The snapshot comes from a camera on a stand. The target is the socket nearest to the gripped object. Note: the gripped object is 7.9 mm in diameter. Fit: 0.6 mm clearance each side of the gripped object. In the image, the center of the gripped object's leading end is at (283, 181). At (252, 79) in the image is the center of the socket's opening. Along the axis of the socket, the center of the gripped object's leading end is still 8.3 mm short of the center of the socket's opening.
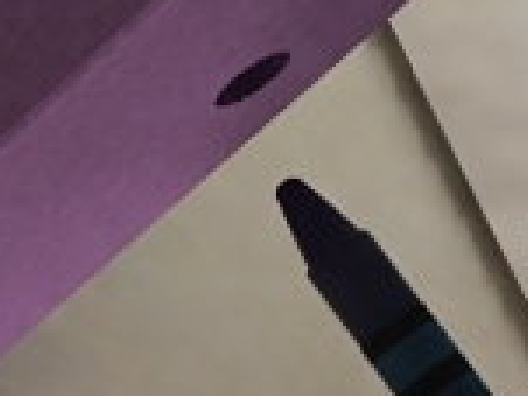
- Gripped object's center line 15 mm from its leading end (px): (371, 299)
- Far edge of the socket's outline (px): (259, 89)
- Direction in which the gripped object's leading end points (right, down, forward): [-0.60, -0.78, 0.17]
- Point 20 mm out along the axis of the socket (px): (365, 241)
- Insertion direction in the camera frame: [-0.56, -0.79, 0.25]
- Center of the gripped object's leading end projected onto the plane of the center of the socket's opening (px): (238, 116)
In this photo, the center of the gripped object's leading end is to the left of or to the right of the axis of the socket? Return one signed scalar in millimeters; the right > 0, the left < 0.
-3.3
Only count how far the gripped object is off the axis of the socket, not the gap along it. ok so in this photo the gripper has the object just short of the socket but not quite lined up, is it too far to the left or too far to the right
too far to the left
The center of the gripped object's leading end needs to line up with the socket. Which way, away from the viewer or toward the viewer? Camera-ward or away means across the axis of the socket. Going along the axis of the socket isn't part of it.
Toward
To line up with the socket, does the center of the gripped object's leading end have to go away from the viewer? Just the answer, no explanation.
No
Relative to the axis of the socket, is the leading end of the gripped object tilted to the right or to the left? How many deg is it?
2.1° left
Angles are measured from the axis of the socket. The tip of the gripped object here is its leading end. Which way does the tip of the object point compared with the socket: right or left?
Left
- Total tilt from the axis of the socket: 5.1°
